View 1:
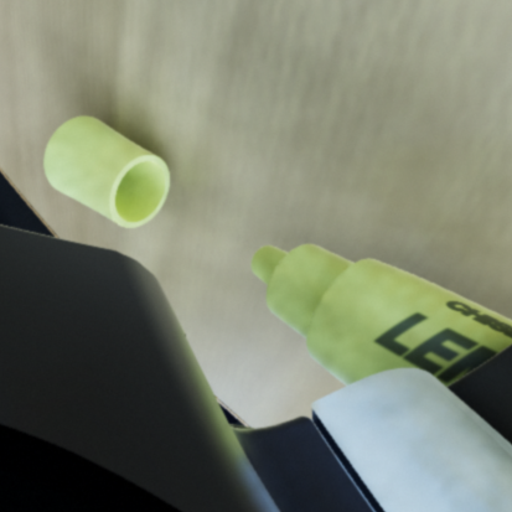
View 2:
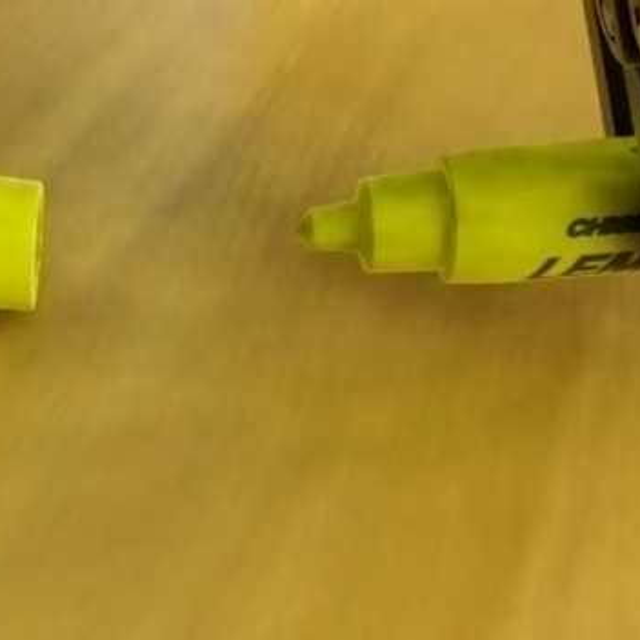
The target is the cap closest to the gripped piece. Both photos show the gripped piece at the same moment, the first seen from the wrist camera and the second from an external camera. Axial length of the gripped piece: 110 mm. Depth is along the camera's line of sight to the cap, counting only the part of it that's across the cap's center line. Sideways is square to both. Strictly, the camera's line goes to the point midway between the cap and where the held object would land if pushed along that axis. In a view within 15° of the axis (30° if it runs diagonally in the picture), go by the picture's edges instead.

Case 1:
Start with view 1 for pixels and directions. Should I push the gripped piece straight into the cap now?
Not yet. Swing the gripped piece's rear end 3.7 degrees toward the top of the picture and 9.2 degrees to the far side, pivoting on its leading end. Shift the gripped piece 5 mm to the far side. Then guide it straight in.
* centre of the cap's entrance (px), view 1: [141, 192]
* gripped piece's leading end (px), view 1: [254, 254]
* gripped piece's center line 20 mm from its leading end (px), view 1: [351, 313]
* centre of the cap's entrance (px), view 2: [37, 246]
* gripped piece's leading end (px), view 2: [294, 231]
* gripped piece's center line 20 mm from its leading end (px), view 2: [447, 219]
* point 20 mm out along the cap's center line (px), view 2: [196, 262]
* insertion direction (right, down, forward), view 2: [-0.99, -0.08, -0.10]
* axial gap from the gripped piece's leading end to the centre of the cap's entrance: 32 mm
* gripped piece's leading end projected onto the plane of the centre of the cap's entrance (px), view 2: [41, 205]
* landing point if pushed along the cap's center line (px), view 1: [124, 182]
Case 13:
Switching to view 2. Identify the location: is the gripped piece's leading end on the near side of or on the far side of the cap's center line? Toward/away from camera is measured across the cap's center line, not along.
far side
